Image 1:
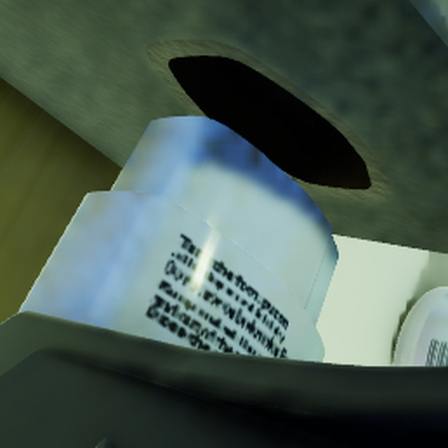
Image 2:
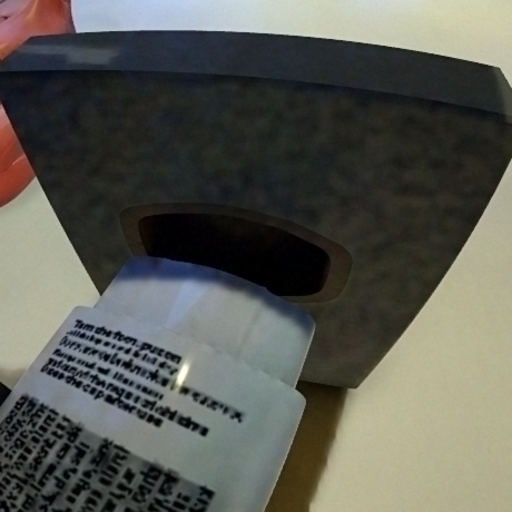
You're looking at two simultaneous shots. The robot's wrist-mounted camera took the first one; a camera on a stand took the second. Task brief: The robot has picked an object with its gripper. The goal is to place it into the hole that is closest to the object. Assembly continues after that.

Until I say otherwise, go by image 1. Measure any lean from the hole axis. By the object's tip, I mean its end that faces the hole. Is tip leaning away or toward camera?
away
